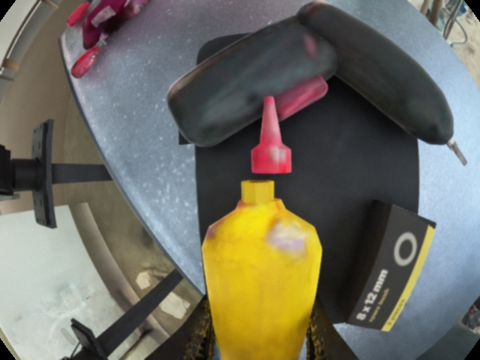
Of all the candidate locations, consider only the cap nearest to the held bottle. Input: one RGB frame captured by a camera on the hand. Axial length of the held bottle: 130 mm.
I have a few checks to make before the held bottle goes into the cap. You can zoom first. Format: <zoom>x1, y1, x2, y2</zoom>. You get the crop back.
<zoom>170, 140, 320, 290</zoom>
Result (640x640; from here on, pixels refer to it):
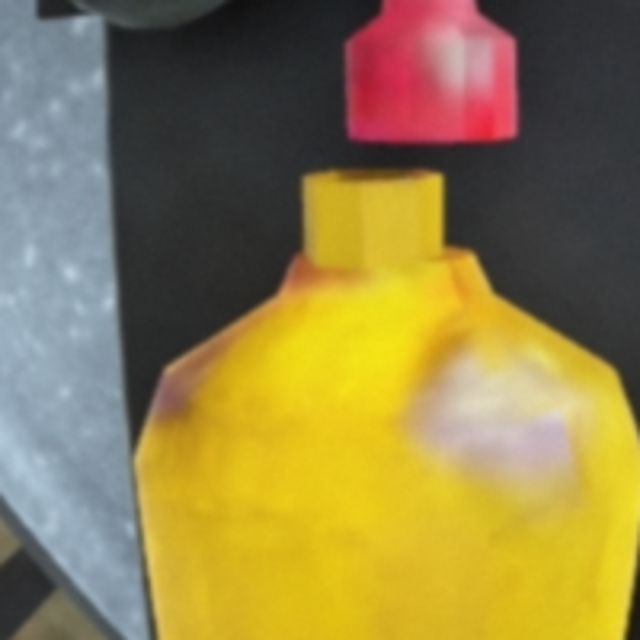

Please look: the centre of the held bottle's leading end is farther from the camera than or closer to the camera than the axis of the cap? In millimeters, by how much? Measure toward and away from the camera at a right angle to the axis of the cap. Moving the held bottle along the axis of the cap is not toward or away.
Unclear from this view: probably between 18.0 mm closer and 0.0 mm. A closer look or another angle would help.

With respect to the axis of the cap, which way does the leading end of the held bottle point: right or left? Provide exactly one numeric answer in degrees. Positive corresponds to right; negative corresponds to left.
-1

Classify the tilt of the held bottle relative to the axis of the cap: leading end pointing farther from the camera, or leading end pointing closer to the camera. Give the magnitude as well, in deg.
2° farther

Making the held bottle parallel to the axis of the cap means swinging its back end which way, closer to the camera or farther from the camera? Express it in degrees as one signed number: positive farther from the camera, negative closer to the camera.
2

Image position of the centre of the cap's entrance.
(431, 133)

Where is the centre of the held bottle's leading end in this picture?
(371, 175)

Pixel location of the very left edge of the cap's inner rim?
(360, 133)

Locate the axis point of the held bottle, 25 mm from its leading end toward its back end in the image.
(374, 392)

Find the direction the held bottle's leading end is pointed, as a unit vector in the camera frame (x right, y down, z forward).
[-0.03, -1.00, -0.08]

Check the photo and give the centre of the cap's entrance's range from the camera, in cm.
10.0 cm

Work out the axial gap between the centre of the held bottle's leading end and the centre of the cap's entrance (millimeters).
4.0

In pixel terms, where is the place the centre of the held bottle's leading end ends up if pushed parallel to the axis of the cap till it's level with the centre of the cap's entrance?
(371, 139)
